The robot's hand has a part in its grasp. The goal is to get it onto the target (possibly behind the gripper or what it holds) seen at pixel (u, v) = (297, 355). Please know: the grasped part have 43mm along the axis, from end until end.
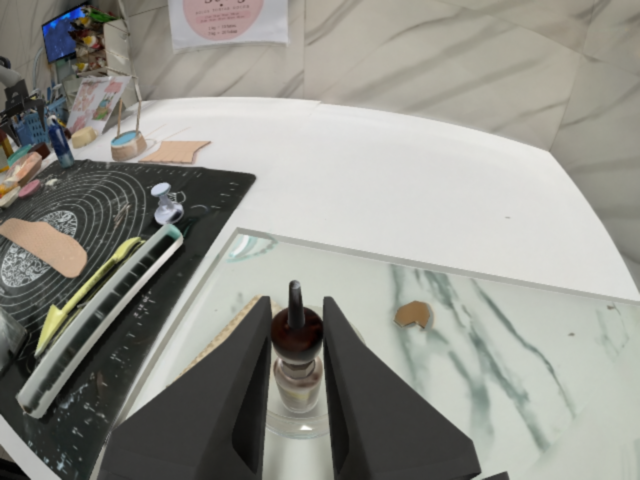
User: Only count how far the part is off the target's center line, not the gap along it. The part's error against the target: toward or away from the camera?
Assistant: Toward
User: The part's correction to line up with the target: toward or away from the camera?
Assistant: Away
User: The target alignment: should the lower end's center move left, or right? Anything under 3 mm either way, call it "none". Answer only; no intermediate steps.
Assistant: none
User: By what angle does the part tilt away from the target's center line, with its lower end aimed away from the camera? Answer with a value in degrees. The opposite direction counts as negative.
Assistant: +1
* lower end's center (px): (297, 343)
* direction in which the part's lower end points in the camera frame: [-0.04, 0.70, 0.71]
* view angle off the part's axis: 24°
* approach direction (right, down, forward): [-0.04, 0.71, 0.70]
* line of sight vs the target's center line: 23°
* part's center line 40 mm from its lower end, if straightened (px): (294, 286)
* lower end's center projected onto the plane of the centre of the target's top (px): (298, 358)
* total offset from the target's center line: 1.6 mm
